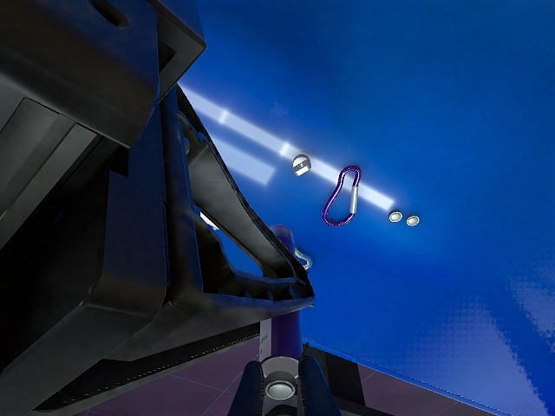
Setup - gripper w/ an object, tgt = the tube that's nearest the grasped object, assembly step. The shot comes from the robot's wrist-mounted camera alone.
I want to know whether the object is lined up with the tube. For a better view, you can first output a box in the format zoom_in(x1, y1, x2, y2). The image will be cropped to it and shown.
zoom_in(220, 316, 320, 416)
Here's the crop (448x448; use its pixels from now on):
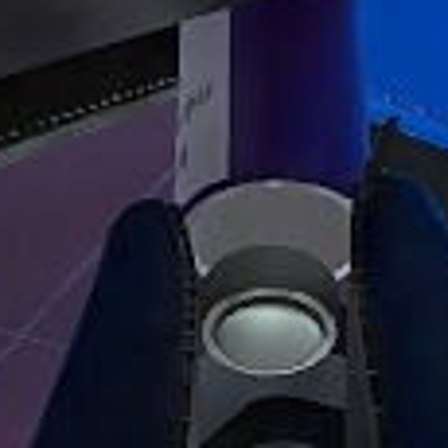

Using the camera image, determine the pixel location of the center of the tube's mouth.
[275, 237]

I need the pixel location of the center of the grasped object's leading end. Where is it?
[268, 288]

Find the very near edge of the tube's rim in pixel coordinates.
[275, 186]

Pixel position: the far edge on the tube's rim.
[275, 284]

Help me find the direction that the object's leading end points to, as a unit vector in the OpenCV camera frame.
[-0.01, -0.47, 0.88]

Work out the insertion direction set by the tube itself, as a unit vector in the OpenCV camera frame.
[0.00, -0.56, 0.83]

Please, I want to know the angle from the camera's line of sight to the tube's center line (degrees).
59°

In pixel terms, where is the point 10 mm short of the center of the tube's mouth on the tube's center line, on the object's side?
[276, 399]

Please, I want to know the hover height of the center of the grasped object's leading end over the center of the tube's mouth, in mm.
2.4 mm

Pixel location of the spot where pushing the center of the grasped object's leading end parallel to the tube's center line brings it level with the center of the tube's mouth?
[268, 252]

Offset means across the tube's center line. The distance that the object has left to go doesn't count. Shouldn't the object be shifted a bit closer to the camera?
Yes

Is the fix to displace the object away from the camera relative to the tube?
No

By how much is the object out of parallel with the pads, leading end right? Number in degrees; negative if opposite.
0

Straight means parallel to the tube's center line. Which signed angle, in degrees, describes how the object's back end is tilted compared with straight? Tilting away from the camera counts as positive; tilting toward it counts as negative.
-6°

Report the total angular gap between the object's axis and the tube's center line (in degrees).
6°
